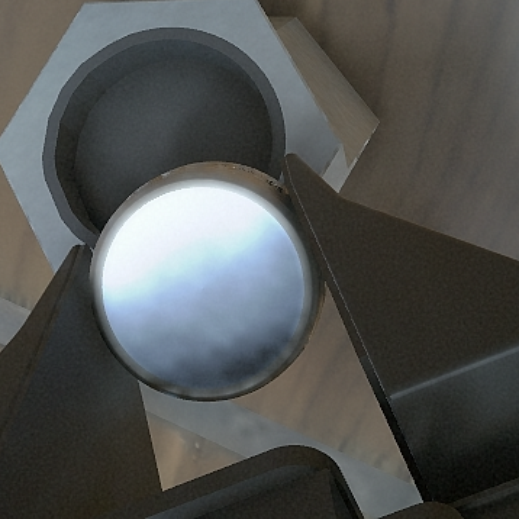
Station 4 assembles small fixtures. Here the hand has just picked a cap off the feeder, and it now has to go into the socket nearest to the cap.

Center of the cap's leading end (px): [214, 273]
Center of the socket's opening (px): [161, 145]
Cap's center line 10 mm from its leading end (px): [207, 281]
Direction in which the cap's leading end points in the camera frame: [0.09, -0.09, 0.99]
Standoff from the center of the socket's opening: 13.4 mm
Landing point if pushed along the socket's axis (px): [227, 281]
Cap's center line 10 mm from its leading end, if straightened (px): [203, 267]
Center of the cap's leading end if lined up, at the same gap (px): [144, 128]
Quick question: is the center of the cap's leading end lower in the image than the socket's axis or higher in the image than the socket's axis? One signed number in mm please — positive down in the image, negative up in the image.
27.7
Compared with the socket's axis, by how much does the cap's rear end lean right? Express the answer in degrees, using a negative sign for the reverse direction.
4
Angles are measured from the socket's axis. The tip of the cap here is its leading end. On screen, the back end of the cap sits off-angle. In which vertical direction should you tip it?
Up
